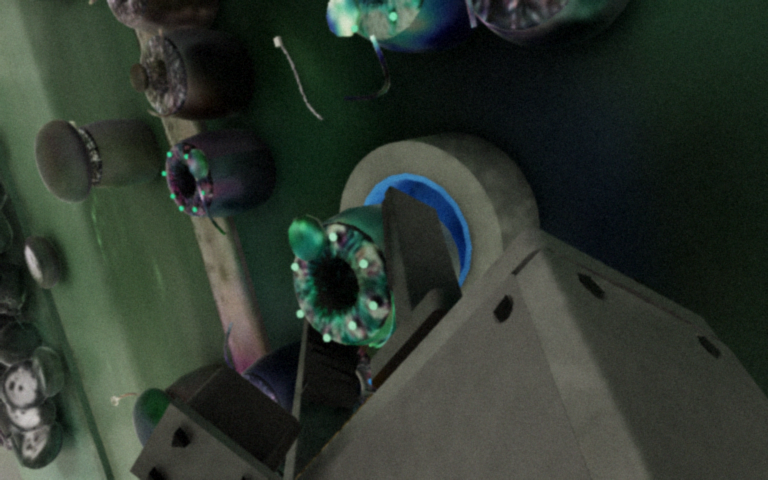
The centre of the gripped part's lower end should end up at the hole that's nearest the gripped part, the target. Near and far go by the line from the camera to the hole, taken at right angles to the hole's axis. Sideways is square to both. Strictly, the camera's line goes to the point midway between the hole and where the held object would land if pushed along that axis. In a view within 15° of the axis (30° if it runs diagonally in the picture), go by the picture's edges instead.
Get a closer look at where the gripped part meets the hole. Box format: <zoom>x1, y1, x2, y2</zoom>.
<zoom>240, 110, 520, 390</zoom>
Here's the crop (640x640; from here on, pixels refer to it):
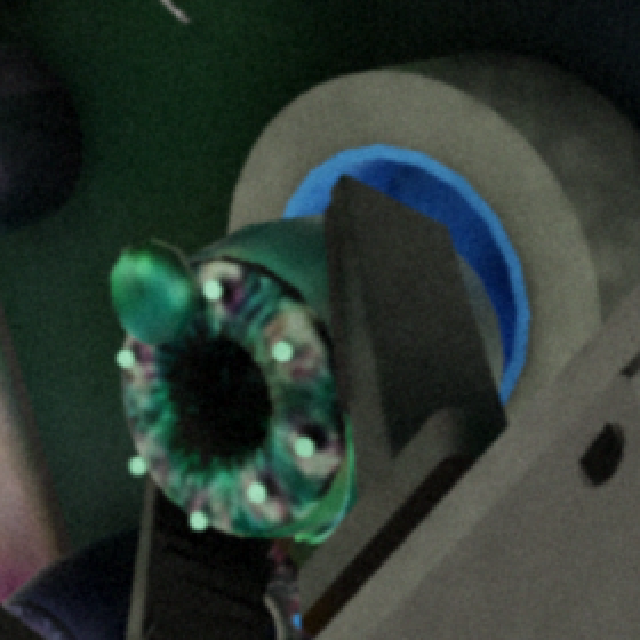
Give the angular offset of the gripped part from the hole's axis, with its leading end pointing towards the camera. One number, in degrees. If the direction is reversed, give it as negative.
-6
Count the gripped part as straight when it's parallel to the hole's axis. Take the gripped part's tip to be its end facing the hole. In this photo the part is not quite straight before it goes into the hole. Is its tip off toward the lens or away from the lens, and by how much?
Away from the lens, 6°
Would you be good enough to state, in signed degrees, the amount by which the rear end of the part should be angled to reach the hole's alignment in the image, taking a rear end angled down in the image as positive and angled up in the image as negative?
+5°
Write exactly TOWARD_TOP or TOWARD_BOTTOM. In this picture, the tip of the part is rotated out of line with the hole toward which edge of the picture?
TOWARD_BOTTOM
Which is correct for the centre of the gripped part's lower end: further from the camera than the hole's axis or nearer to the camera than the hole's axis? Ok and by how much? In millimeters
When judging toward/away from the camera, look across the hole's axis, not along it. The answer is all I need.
nearer, 1.5 mm
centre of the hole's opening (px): (392, 298)
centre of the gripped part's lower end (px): (386, 348)
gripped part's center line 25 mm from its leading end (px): (305, 373)
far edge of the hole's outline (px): (299, 343)
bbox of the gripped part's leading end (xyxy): [278, 214, 507, 478]
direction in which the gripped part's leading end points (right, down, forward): [0.57, -0.13, 0.81]
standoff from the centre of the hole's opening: 9.6 mm
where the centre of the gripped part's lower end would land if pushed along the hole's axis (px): (415, 333)
